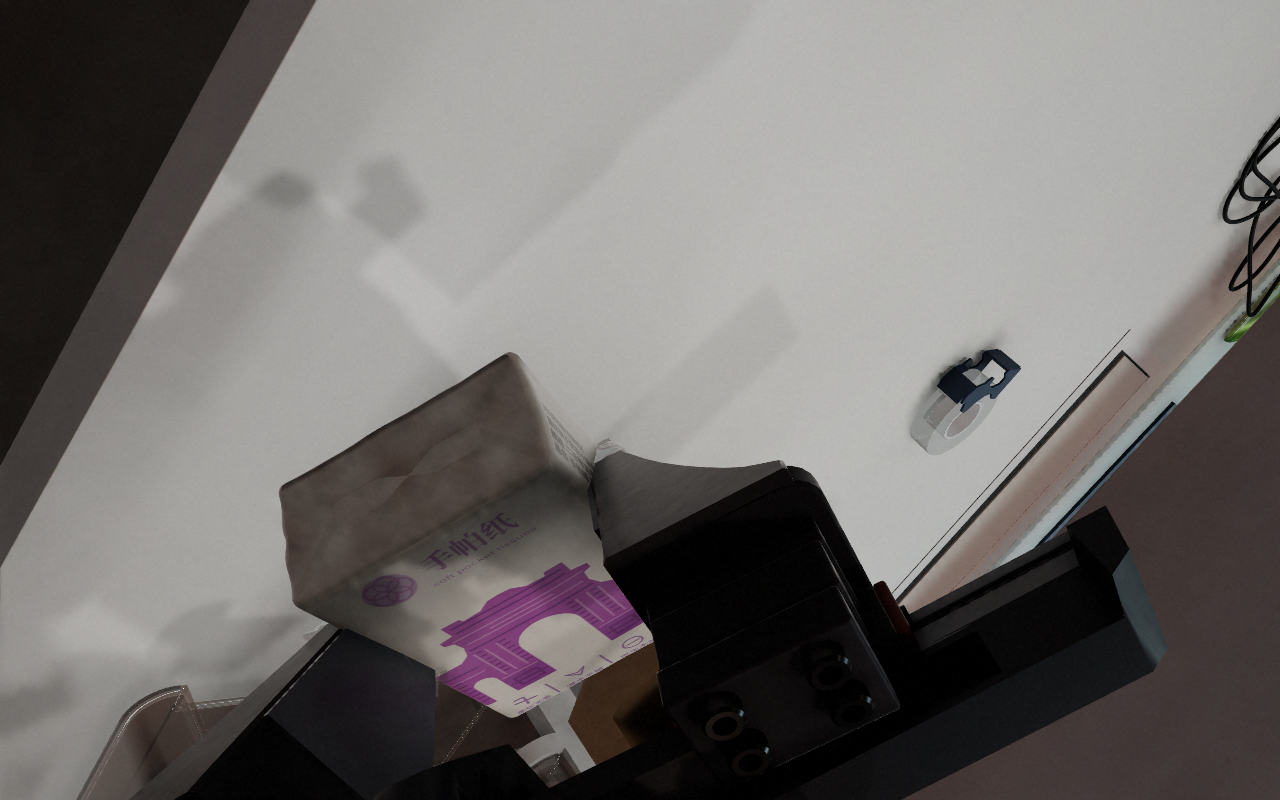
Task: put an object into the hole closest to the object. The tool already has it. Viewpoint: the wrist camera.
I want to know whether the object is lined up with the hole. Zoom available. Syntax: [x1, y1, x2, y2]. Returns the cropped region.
[210, 50, 960, 800]
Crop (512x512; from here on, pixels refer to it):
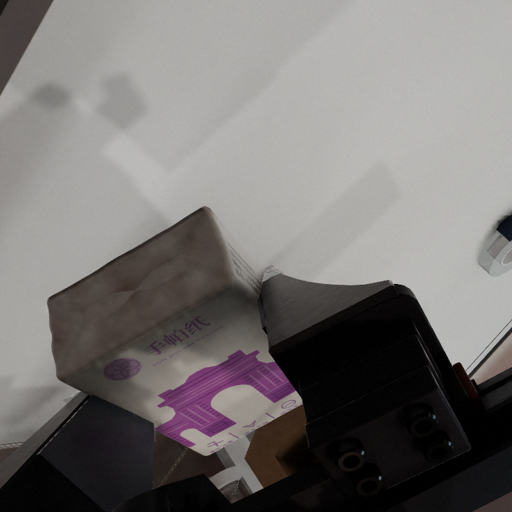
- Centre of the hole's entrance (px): (332, 440)
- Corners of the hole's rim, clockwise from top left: (272, 453), (356, 377), (396, 425), (308, 505)
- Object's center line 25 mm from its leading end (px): (225, 362)
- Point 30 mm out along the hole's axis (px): (309, 429)
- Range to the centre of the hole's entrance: 32.4 cm
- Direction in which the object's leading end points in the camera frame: [0.39, 0.50, 0.77]
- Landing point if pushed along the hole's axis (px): (347, 434)

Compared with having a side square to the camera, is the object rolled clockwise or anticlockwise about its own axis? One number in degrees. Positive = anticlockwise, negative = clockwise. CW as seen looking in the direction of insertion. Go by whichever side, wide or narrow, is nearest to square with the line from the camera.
-29

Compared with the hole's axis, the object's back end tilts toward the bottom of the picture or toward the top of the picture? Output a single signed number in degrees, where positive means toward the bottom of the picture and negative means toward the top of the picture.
-6

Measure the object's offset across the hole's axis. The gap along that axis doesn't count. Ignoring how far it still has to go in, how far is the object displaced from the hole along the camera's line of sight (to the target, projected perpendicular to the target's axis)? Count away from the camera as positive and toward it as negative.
-5.5 mm

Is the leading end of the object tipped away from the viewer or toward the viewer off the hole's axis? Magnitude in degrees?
Toward, 3°

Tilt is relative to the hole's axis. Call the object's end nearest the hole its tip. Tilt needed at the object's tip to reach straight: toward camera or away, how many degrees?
Away, 3°

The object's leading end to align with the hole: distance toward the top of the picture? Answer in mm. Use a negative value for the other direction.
-5.3

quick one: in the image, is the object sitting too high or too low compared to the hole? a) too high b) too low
a

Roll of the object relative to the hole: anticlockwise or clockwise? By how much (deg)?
Clockwise, 14°
